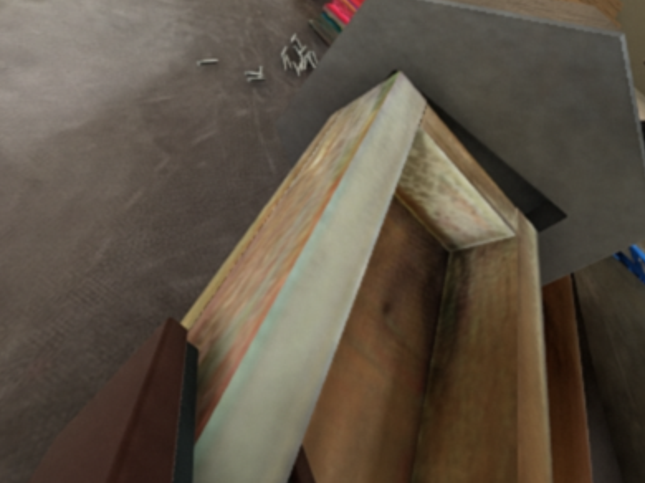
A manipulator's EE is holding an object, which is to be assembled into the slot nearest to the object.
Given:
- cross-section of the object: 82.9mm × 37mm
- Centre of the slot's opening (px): (445, 172)
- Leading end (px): (433, 172)
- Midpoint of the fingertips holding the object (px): (183, 439)
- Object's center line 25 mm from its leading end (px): (419, 225)
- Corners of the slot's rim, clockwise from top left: (394, 68), (569, 216), (488, 260), (335, 133)
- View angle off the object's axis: 45°
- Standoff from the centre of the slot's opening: 7 mm
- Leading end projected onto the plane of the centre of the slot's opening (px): (436, 161)
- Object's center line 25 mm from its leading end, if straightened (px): (422, 220)

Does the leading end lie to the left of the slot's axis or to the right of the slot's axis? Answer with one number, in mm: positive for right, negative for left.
-4

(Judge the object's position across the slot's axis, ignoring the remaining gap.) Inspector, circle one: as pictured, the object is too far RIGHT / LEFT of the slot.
Left

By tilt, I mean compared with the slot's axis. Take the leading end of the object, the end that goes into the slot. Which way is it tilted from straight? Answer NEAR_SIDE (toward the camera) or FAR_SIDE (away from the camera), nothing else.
NEAR_SIDE

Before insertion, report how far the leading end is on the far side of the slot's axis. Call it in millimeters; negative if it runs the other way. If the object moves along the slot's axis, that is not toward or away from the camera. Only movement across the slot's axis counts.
-4

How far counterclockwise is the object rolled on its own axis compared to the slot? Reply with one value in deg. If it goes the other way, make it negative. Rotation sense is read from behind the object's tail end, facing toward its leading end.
-12

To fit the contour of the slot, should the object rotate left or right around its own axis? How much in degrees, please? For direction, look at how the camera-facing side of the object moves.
12° left
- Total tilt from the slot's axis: 7°
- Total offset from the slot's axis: 6 mm
